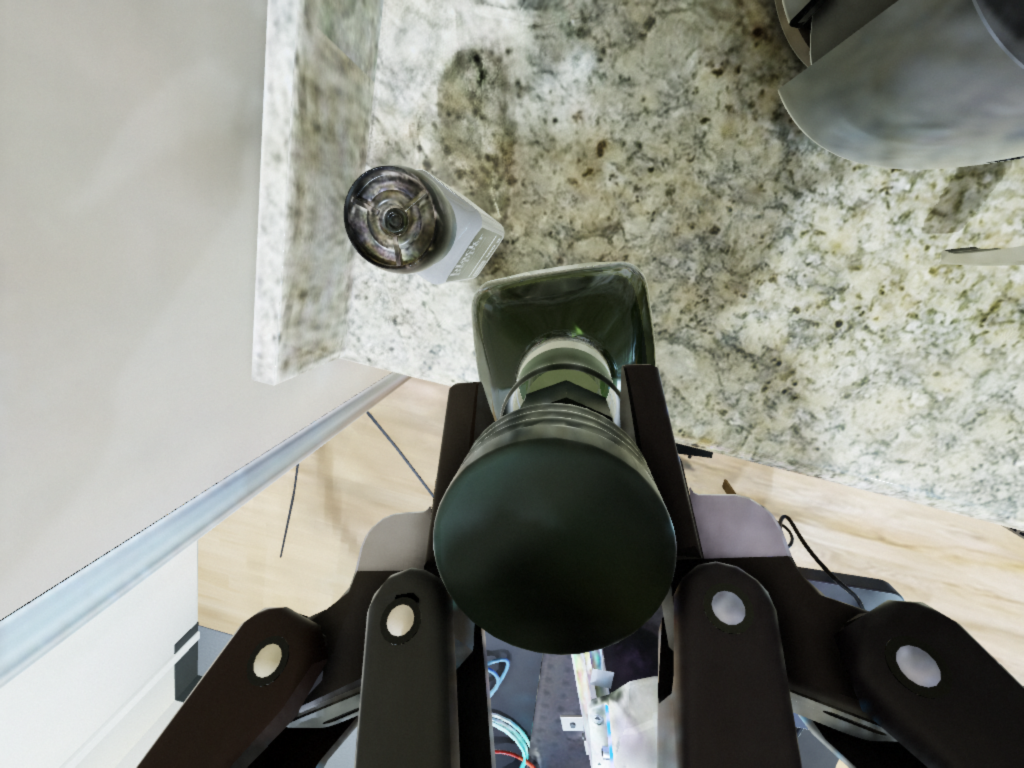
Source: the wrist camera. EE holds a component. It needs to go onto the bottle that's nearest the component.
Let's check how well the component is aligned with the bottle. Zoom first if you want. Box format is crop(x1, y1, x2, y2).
crop(420, 340, 730, 650)
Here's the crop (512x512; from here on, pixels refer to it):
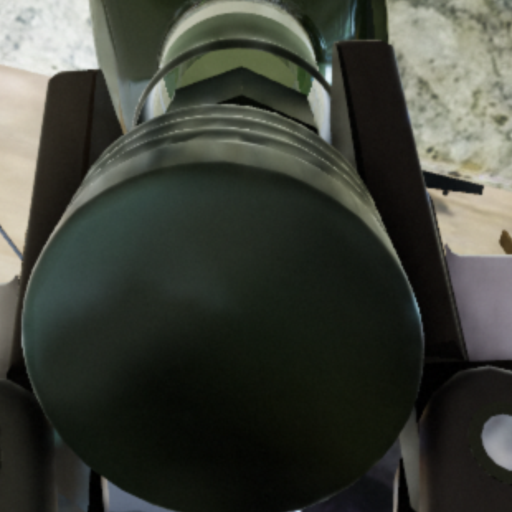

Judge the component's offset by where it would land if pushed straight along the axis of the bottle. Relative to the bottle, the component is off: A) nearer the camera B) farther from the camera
A

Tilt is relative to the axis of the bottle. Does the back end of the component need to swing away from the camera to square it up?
Yes

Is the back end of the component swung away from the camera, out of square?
No
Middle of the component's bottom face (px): x=221, y=251
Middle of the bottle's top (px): x=237, y=192
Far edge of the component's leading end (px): x=218, y=387
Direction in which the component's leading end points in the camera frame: [0.12, -0.23, 0.97]
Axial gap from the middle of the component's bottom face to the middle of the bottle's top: 19.7 mm
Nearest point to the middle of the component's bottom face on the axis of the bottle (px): x=236, y=276
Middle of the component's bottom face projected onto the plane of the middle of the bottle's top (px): x=225, y=172
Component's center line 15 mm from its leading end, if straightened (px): x=217, y=348
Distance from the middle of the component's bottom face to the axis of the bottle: 3.1 mm
